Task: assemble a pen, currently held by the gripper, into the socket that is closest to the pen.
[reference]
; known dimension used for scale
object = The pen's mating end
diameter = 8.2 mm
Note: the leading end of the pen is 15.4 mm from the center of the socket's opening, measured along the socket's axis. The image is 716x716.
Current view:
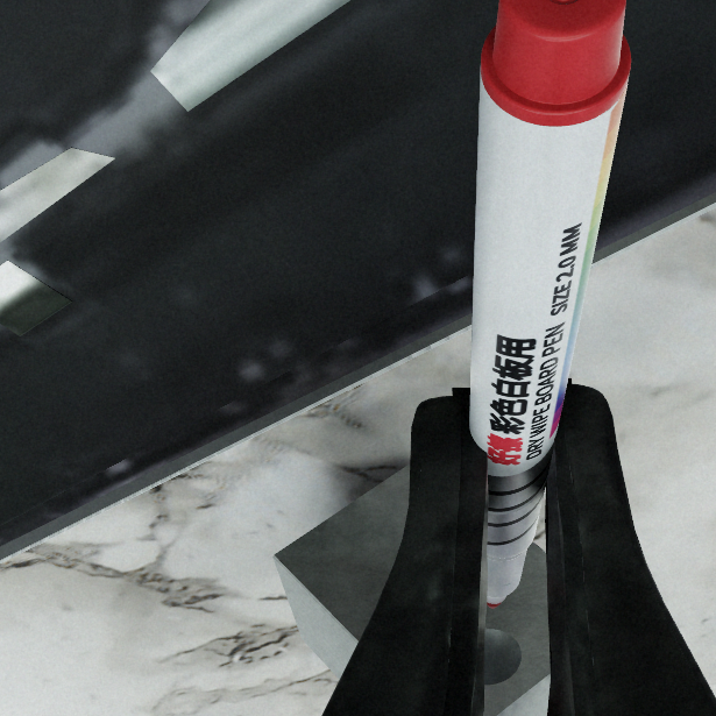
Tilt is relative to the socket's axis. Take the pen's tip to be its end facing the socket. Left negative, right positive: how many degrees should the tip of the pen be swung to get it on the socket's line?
5°
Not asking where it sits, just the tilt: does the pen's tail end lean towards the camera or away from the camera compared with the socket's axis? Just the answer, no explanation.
Towards
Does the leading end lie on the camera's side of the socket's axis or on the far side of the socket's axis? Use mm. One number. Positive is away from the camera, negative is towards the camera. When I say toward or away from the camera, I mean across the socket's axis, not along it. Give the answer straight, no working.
-0.2
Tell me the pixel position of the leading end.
(492, 604)
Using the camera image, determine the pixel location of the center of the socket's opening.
(487, 656)
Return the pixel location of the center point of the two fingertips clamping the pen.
(506, 474)
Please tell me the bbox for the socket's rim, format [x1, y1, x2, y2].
[454, 629, 521, 685]
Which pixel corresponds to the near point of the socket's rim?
(492, 684)
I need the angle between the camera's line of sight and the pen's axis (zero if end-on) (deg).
18
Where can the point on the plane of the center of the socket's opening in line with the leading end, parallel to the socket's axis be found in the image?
(500, 655)
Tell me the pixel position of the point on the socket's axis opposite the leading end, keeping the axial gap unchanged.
(479, 605)
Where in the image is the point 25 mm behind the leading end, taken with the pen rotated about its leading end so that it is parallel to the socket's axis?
(477, 509)
